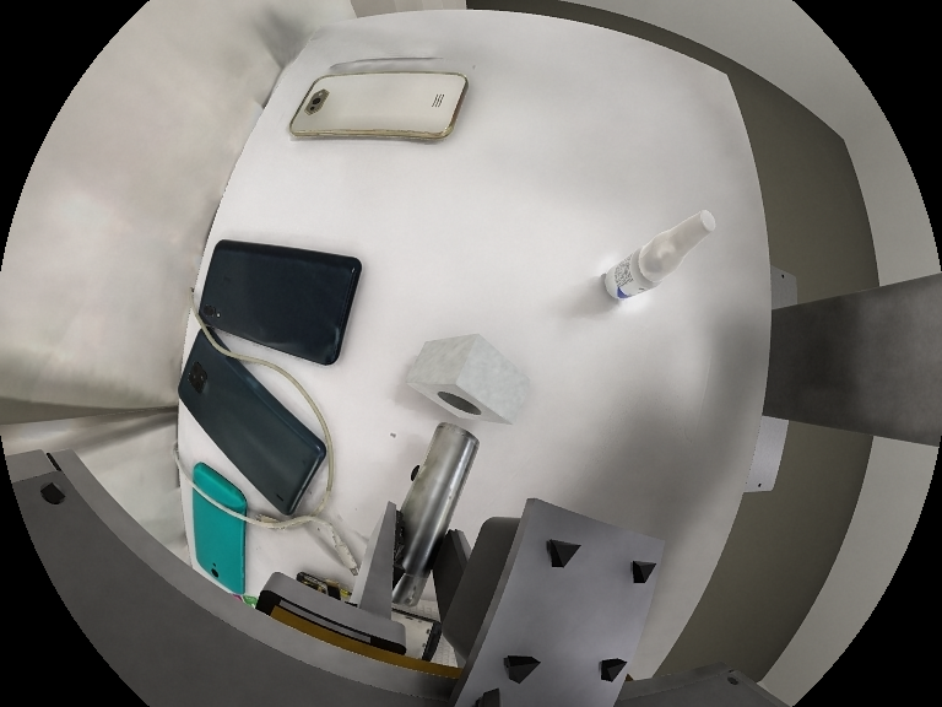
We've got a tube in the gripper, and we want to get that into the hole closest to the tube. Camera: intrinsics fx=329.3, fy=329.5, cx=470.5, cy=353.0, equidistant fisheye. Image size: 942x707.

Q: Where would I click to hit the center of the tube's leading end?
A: (459, 434)
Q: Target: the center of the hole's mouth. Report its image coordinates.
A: (459, 403)
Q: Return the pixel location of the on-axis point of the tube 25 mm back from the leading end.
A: (438, 482)
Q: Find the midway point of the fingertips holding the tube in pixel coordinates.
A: (416, 536)
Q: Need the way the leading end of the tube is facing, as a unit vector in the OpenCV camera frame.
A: [0.36, -0.76, 0.54]
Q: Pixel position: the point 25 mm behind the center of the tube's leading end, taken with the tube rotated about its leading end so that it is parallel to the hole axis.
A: (438, 483)
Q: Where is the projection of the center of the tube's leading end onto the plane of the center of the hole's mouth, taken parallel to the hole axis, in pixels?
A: (471, 407)
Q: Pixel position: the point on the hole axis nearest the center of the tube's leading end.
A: (447, 430)
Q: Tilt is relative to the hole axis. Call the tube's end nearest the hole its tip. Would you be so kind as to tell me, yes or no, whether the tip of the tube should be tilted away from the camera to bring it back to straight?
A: No
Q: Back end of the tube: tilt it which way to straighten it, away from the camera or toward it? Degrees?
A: Away from the camera, 10°
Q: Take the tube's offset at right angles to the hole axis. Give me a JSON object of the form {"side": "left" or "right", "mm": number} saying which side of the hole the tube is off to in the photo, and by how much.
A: {"side": "right", "mm": 6}
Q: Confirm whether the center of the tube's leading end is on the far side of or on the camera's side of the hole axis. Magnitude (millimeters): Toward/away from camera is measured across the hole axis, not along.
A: Can't tell exactly from this view: probably between 5 mm to the camera's side and 6 mm to the far side. A closer look or another angle would help.
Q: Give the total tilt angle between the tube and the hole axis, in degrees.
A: 10
